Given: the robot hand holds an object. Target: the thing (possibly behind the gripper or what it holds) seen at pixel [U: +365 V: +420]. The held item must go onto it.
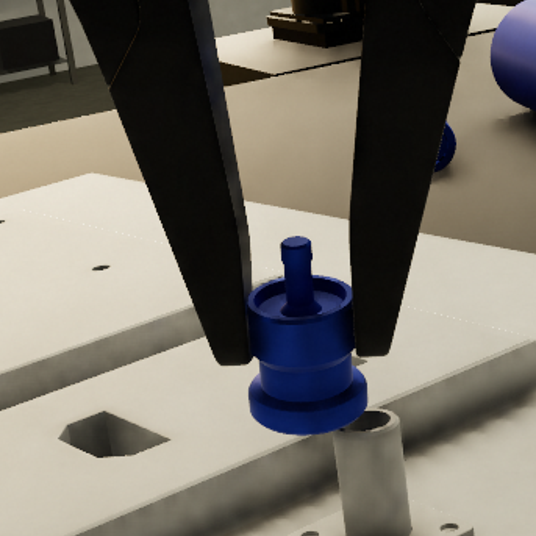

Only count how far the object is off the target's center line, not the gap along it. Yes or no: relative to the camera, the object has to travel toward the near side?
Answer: Yes
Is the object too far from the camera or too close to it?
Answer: Too far from the camera, by 1.5 mm.
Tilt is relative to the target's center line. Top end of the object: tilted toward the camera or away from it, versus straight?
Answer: Toward
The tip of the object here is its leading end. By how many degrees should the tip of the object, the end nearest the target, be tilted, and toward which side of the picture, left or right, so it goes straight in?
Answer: 3° to the right
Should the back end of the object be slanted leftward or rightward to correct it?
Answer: It should be slanted leftward.
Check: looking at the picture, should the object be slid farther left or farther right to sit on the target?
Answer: Farther right
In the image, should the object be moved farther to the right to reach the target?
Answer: Yes
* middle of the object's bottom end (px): [308, 407]
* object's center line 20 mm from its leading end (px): [296, 257]
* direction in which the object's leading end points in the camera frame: [0.10, 0.88, 0.47]
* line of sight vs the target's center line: 68°
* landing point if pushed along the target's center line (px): [311, 422]
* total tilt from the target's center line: 8°
